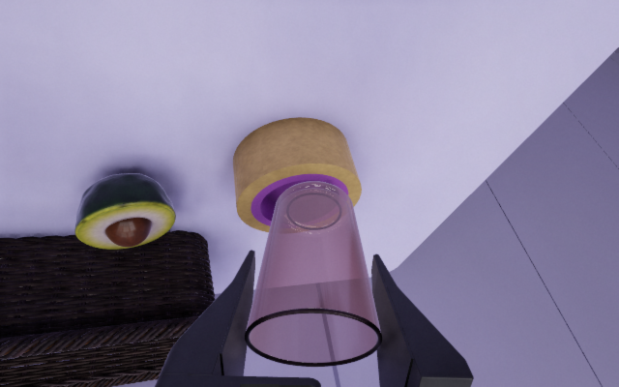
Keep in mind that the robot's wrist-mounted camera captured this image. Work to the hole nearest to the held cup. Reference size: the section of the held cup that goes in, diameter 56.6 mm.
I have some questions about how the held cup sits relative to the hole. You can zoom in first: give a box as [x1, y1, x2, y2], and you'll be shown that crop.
[210, 77, 520, 387]
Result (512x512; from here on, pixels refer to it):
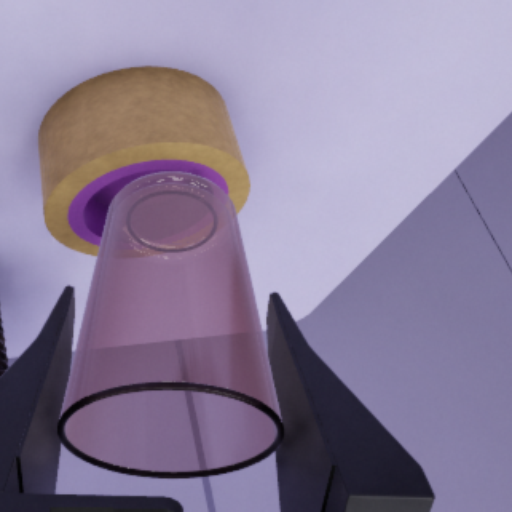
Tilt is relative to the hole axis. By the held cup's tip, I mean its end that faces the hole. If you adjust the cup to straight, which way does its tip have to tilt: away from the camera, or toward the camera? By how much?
Toward the camera, 13 degrees
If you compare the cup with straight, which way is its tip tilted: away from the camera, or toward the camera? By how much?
Away from the camera, 13 degrees
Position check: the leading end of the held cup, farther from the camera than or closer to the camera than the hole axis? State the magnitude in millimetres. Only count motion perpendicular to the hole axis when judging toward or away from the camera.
5.6 mm closer
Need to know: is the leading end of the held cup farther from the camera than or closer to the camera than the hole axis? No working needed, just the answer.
closer
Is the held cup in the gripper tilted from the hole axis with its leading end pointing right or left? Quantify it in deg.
10° right
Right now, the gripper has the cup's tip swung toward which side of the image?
Right
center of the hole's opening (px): (149,209)
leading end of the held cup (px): (172,212)
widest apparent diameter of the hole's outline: 133 px
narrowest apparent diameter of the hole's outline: 69 px
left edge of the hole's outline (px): (84,223)
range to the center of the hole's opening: 25.3 cm
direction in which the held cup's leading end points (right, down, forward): [0.02, -0.71, 0.70]
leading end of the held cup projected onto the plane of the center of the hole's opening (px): (168,198)
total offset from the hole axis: 10.8 mm
